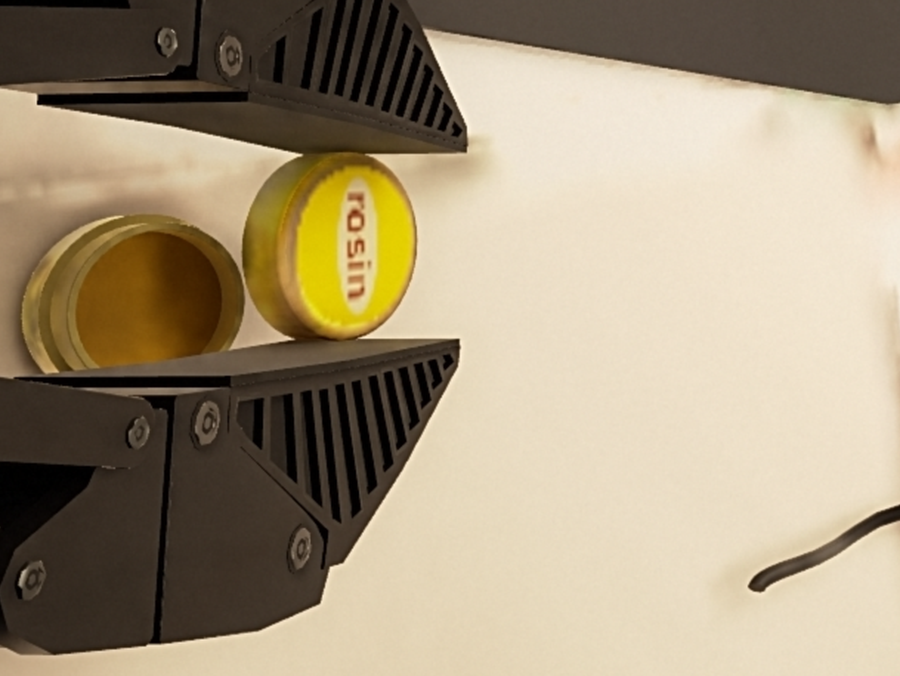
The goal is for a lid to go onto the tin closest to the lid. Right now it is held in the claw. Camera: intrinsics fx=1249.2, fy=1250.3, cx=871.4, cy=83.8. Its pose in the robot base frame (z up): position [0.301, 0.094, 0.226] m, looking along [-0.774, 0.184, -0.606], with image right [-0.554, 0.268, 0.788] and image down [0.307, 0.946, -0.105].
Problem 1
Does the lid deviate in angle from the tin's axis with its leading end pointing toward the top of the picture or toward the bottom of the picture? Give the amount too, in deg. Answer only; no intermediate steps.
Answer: 1° up

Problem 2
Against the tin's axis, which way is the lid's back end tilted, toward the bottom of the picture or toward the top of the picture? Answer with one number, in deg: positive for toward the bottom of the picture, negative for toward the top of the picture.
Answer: 1

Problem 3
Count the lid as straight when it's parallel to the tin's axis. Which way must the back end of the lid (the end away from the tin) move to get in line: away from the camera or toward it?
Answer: Toward it

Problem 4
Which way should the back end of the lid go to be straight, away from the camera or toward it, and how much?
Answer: Toward the camera, 17 degrees.

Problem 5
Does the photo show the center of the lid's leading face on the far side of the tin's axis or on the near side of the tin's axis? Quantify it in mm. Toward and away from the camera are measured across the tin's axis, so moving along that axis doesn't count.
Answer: 16.0 mm to the far side

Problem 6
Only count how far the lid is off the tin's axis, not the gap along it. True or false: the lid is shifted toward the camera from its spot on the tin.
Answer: False

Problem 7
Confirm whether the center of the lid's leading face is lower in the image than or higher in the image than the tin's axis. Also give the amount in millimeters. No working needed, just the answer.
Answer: 9.0 mm higher

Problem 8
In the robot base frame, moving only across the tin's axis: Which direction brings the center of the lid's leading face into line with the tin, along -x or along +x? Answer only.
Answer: +x

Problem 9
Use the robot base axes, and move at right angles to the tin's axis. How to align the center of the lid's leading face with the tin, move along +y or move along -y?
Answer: +y

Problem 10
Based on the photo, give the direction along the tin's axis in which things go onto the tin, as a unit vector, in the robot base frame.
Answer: [0.00, 0.00, -1.00]

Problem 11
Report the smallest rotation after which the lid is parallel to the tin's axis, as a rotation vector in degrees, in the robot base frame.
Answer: [8, 16, 0]
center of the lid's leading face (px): (317, 246)
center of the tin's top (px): (161, 306)
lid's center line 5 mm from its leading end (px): (342, 245)
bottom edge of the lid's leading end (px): (313, 340)
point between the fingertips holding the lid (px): (381, 245)
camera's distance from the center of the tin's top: 23.2 cm
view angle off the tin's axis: 23°
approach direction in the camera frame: [-0.79, 0.11, 0.61]
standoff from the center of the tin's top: 17.8 mm
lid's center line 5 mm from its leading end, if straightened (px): (334, 245)
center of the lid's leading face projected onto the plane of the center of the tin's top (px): (263, 248)
